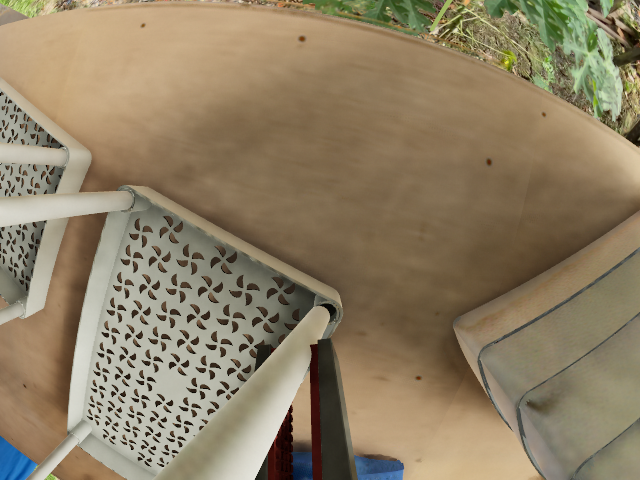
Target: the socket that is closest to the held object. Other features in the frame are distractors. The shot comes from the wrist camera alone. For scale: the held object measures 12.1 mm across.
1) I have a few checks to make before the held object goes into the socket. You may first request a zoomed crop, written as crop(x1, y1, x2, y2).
crop(280, 270, 380, 370)
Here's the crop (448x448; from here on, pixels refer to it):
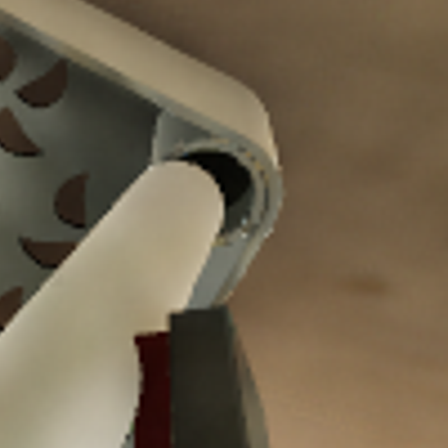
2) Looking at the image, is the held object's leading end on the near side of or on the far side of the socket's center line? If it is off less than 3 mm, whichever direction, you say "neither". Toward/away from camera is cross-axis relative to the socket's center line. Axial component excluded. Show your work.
Leading end at x=176, y=207, socket at x=207, y=194
Gap along the axis ≈ 9.6 mm
Pushed straight in, it lands at x=178, y=181
Its miss has a component of 11.5 px to the near side
Scale that way ≈ 6.94 px/mm
Offset = 11.5 / 6.94 = 1.7 mm
=> neither
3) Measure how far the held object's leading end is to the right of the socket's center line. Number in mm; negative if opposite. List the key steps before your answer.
Leading end at x=176, y=207, socket at x=207, y=194
Gap along the axis ≈ 9.6 mm
Pushed straight in, it lands at x=178, y=181
Its miss has a component of 29.5 px left
Scale that way ≈ 7.49 px/mm
Offset = 29.5 / 7.49 = 3.9 mm
=> -3.9
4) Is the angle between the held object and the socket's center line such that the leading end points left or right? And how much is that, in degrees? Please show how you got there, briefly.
Leading end at x=176, y=207
50 mm back along its center line: x=116, y=301
If it were straight, that would be at x=160, y=397
The difference has a component of 48.8 px left
At about 10.56 px/mm, that's 48.8 / 10.56 = 4.6 mm
Its tail end leans asin(4.6 / 50) = 5° that way, so its leading end points right
=> Right, 5°
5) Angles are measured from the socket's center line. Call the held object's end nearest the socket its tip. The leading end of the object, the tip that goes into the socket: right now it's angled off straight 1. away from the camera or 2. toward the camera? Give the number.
1
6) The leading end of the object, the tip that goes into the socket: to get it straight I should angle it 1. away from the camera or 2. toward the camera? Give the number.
2
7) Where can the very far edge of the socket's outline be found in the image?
x=204, y=236
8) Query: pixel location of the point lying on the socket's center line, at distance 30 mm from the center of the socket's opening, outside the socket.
x=204, y=287
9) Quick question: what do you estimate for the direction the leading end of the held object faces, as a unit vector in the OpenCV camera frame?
[0.11, 0.05, 0.99]
